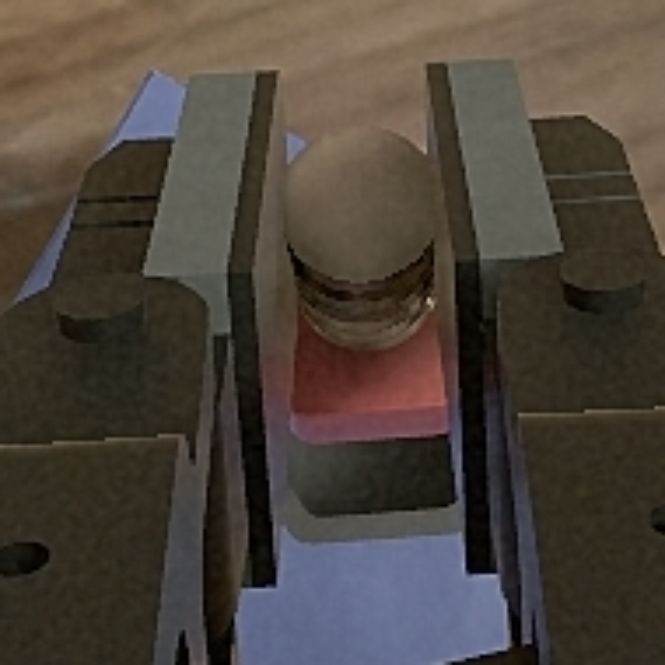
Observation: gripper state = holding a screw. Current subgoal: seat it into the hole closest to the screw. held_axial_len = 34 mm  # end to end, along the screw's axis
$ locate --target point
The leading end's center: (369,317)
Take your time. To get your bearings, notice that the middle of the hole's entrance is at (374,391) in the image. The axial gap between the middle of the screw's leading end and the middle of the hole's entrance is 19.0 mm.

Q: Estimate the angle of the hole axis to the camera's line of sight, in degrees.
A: 13.9 degrees
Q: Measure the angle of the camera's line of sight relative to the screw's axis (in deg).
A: 15.1 degrees
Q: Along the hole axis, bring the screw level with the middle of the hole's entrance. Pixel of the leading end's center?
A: (375,371)
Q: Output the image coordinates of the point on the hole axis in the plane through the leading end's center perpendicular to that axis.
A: (368,338)
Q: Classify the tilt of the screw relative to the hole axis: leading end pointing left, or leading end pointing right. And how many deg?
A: left, 0.6 degrees
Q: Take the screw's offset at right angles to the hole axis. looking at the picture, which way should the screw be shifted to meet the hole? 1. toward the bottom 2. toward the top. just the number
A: 1
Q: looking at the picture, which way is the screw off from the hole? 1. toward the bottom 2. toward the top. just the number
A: 2
